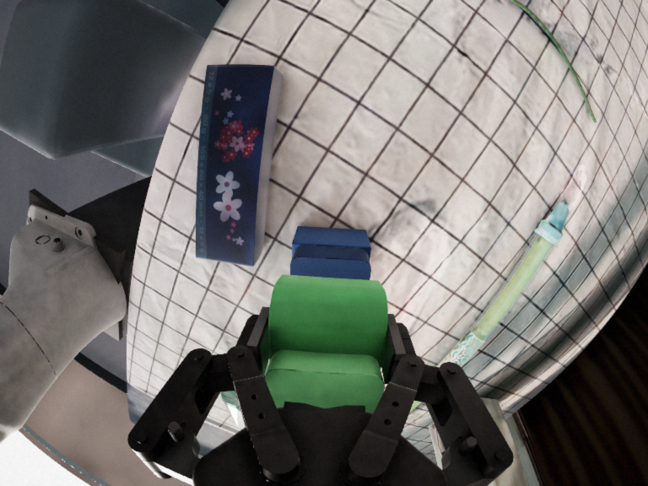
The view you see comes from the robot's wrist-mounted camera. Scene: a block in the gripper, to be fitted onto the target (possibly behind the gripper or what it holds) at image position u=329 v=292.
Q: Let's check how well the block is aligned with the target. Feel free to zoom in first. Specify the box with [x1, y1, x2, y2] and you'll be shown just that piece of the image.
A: [240, 180, 460, 400]
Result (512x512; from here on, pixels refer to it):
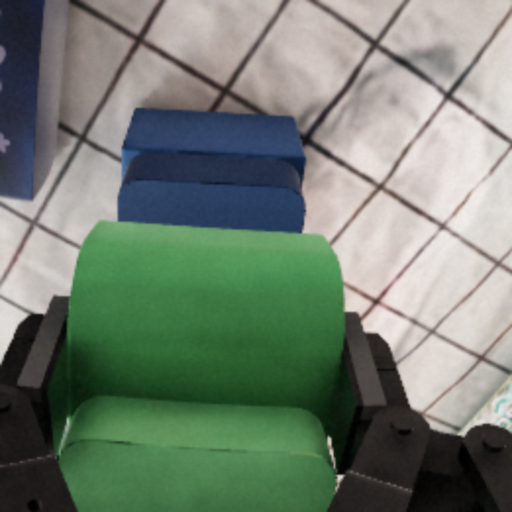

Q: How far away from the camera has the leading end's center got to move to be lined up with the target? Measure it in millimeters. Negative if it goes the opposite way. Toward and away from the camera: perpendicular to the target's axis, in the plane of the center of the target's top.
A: 0.4

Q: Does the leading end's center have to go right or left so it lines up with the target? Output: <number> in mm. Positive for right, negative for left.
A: 0.5

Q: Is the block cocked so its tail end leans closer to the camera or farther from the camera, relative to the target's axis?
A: closer

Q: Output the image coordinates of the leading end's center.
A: (203, 333)

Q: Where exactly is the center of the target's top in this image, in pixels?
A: (207, 262)

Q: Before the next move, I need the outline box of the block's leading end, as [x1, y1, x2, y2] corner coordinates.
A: [93, 219, 325, 430]

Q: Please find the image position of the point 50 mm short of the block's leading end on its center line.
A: (200, 424)

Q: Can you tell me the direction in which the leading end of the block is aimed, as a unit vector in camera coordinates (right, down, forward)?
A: [0.03, -0.12, 0.99]

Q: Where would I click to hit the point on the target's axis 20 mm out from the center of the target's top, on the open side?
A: (206, 299)

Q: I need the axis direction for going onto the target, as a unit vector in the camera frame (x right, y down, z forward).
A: [0.03, -0.41, 0.91]

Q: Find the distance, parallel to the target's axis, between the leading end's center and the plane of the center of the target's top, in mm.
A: 36.3 mm

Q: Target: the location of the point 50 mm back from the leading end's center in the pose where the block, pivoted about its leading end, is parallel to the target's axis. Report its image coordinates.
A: (198, 474)

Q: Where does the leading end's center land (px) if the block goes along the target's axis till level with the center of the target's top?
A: (206, 261)
